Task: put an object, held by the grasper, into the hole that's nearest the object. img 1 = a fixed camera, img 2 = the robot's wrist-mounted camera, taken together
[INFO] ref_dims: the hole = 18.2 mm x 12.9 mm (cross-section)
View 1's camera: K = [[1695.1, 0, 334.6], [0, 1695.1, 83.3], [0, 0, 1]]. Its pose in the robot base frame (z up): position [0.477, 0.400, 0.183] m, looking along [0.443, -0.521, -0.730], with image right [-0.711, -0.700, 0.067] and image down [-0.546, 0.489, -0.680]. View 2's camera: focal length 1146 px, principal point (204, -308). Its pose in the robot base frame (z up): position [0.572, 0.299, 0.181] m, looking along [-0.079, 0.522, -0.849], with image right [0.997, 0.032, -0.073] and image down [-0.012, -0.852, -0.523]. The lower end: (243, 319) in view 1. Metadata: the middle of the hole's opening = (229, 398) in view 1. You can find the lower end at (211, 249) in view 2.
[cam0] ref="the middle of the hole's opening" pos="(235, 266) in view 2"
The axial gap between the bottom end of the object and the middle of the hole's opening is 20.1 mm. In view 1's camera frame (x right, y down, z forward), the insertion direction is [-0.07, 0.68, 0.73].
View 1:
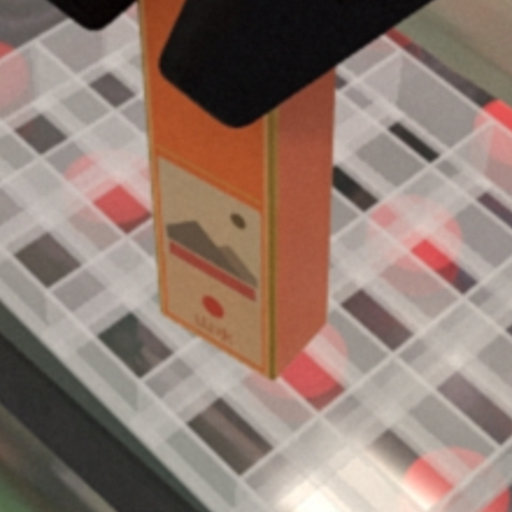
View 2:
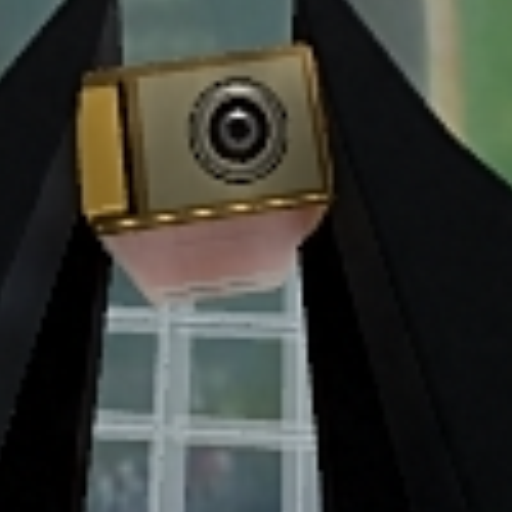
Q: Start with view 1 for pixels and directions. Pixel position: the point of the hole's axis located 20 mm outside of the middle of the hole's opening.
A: (232, 308)
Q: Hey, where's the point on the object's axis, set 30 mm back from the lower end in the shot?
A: (240, 147)
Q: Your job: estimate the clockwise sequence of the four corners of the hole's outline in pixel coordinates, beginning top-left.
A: (145, 383), (218, 327), (313, 412), (241, 473)
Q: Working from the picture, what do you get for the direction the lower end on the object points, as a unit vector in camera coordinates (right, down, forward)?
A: [-0.03, 0.72, 0.70]
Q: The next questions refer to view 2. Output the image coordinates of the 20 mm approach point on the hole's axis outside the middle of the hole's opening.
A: (227, 251)
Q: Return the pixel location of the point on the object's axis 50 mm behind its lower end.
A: (208, 196)
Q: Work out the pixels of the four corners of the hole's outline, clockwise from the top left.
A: (175, 217), (296, 220), (297, 318), (171, 314)
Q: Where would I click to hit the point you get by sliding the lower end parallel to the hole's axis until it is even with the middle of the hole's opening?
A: (220, 265)
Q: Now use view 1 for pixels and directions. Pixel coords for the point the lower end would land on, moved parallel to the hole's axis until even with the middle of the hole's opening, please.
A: (239, 409)
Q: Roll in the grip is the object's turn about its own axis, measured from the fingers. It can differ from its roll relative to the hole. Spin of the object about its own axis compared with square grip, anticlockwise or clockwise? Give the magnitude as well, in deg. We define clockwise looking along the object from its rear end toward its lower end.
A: anticlockwise, 7.8 degrees
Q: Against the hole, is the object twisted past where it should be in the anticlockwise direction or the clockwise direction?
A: anticlockwise
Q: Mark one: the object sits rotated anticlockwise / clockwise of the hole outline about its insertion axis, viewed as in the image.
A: anticlockwise
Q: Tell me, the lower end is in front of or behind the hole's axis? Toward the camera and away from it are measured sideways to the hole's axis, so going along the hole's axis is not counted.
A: in front
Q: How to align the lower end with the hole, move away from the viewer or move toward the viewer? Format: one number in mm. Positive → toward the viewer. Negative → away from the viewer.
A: -1.6
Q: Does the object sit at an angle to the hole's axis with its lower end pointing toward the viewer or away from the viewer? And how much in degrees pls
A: toward, 2.8 degrees
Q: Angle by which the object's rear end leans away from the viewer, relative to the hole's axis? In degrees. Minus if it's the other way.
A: +2.8
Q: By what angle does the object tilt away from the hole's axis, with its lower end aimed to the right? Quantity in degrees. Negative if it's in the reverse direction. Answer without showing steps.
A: +2.4
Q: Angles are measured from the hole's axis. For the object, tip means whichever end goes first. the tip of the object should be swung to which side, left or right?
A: left
